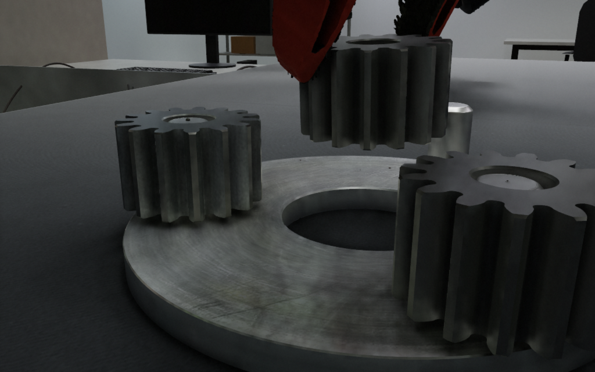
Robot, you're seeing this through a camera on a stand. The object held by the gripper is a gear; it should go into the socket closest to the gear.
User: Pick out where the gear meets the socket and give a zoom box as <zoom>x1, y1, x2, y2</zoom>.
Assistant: <zoom>170, 0, 540, 370</zoom>
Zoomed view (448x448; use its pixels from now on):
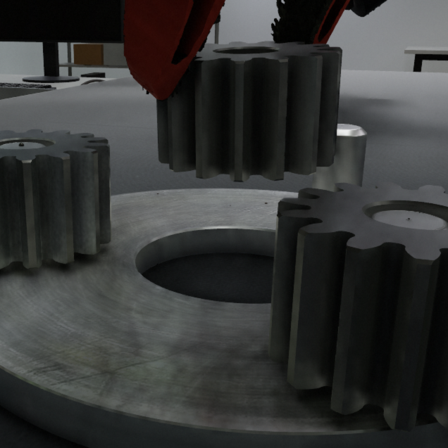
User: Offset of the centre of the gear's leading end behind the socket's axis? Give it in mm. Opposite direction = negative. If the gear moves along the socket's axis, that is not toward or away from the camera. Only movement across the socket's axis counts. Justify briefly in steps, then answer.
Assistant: Leading end at (245, 156), socket at (239, 258)
Gap along the axis ≈ 23.4 mm
Pushed straight in, it lands at (241, 247)
Its miss has a component of 11.8 px away from the viewer
Scale that way ≈ 1.38 px/mm
Offset = 11.8 / 1.38 = 8.6 mm
Answer: 8.6
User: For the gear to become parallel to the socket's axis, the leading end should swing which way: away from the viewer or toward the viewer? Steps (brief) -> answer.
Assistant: If it were straight, the gear would be seen about 78° from end-on
It's seen about 75° from end-on
Its upper end leans 78 - 75 = 3° toward the viewer, so its leading end points away from the viewer
Answer: toward
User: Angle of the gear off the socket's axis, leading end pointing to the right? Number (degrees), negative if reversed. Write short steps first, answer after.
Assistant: Leading end at (245, 156)
20 mm back along its center line: (246, 73)
If it were straight, that would be at (249, 72)
The difference has a component of 2.5 px to the left
At about 4.33 px/mm, that's 2.5 / 4.33 = 0.6 mm
Its upper end leans asin(0.6 / 20) = 2° that way, so its leading end points to the right
Answer: 2
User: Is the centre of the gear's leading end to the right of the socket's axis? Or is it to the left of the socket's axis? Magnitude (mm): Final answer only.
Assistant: right, 0.3 mm
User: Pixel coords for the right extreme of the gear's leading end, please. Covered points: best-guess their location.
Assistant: (335, 156)
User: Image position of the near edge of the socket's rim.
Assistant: (237, 302)
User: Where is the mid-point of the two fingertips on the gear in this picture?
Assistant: (242, 75)
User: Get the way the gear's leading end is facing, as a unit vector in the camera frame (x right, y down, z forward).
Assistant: [0.04, 0.93, 0.36]
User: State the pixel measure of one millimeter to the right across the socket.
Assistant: 4.2
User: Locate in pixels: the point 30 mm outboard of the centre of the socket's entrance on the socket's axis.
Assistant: (245, 135)
